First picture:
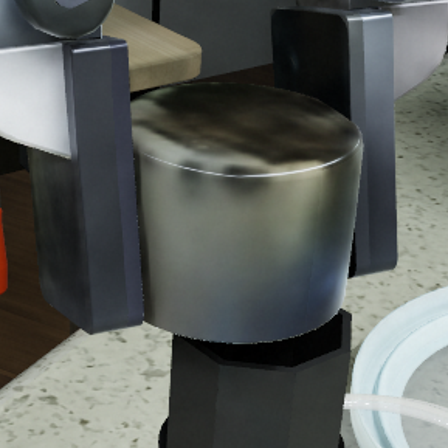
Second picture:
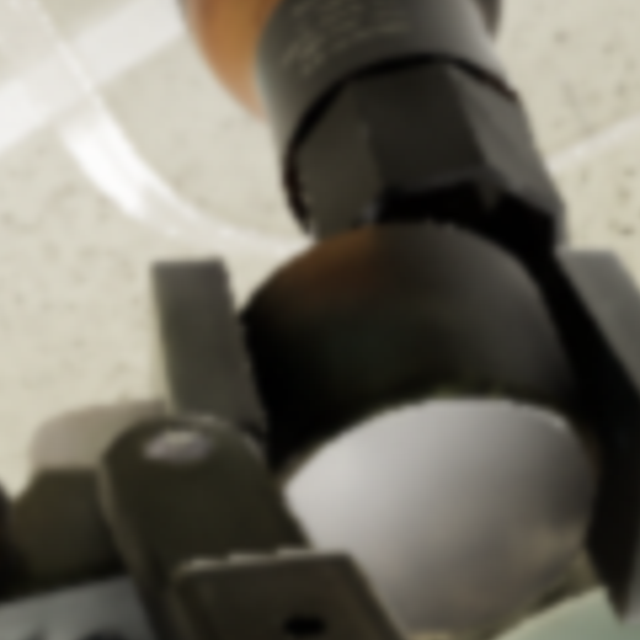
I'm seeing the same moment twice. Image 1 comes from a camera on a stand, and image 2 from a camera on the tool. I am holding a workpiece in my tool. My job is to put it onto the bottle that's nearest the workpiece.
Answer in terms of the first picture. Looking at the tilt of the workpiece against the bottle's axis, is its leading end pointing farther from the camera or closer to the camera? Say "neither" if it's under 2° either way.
neither
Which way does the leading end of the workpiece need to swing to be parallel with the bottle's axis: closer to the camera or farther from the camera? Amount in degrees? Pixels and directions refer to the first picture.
0°
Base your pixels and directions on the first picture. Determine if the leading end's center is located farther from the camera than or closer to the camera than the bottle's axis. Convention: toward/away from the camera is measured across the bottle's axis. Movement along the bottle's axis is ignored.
Closer
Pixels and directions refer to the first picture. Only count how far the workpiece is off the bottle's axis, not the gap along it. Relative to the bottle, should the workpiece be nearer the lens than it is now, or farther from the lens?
Farther
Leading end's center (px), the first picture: (226, 285)
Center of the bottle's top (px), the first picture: (264, 322)
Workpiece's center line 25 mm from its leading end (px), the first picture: (238, 121)
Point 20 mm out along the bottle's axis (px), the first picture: (275, 202)
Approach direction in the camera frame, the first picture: [-0.06, 0.86, 0.50]
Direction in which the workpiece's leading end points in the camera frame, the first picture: [-0.06, 0.86, 0.51]
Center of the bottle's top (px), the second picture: (450, 278)
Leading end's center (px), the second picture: (385, 356)
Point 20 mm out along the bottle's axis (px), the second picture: (492, 400)
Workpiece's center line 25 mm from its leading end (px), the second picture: (431, 530)
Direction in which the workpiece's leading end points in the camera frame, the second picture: [-0.04, -0.56, 0.83]
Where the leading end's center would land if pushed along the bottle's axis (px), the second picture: (370, 301)
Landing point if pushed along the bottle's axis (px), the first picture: (221, 341)
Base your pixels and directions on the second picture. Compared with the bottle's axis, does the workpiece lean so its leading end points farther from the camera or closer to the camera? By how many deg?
0°
